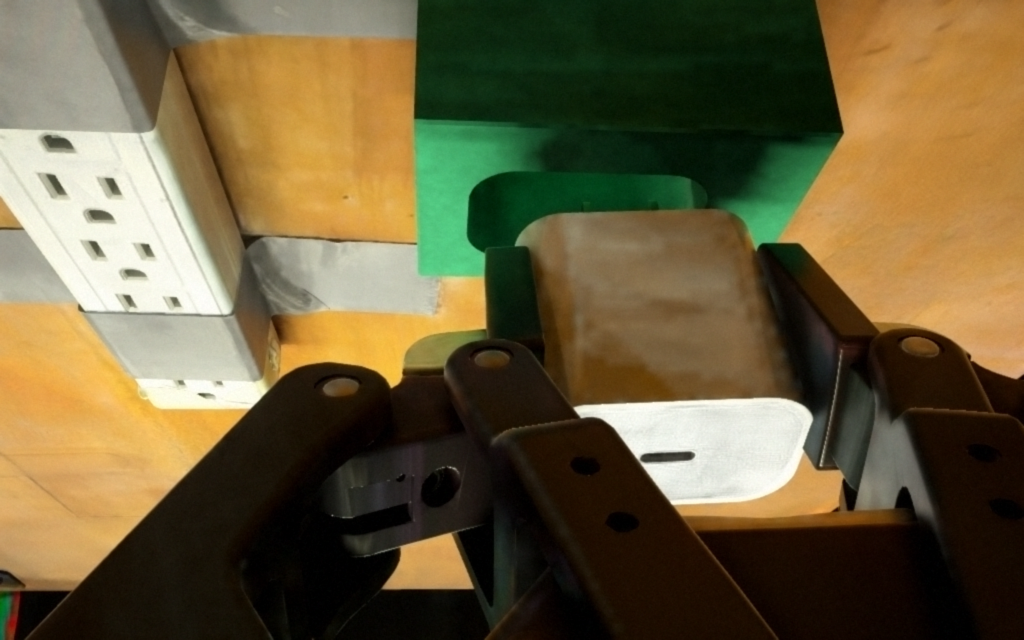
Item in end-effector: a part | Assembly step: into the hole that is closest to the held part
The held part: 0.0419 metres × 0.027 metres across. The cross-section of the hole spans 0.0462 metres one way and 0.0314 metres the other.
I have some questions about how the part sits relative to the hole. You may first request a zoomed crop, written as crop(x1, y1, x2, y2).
crop(340, 40, 890, 590)
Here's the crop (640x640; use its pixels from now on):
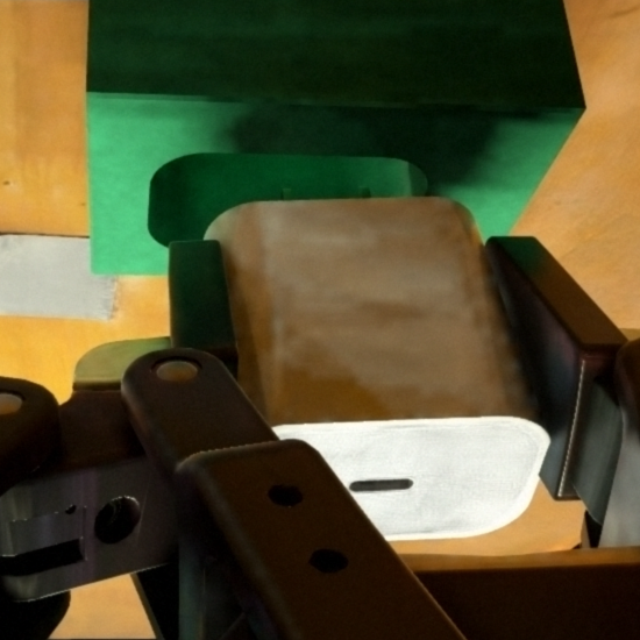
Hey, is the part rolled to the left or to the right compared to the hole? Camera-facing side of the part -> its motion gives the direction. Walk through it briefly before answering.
Across its leading end, its midline runs from (280, 198) to (365, 195)
Matched to the hole, that would run from (280, 196) to (365, 197)
So it's rolled about 3° to the left
=> left
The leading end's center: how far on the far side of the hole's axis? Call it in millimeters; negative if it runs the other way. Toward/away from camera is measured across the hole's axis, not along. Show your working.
Leading end at (322, 196), hole at (283, 208)
Gap along the axis ≈ 1.7 mm
Pushed straight in, it lands at (322, 188)
Its miss has a component of 17.5 px nearer to the camera
Scale that way ≈ 3.24 px/mm
Offset = 17.5 / 3.24 = 5.4 mm
=> -5.4
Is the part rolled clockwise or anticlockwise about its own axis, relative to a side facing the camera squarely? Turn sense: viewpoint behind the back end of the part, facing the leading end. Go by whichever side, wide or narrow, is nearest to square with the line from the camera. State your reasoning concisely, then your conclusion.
Across its leading end, its midline runs from (280, 198) to (365, 195)
Square to the camera, that would run from (280, 206) to (365, 187)
So it's rolled about 14° clockwise
=> clockwise
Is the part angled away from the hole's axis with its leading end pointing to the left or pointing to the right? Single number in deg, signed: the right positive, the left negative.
-4
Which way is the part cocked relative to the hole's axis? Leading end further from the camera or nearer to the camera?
further
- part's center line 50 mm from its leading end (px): (371, 438)
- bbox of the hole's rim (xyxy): [147, 152, 427, 256]
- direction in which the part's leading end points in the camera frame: [-0.06, -0.73, 0.68]
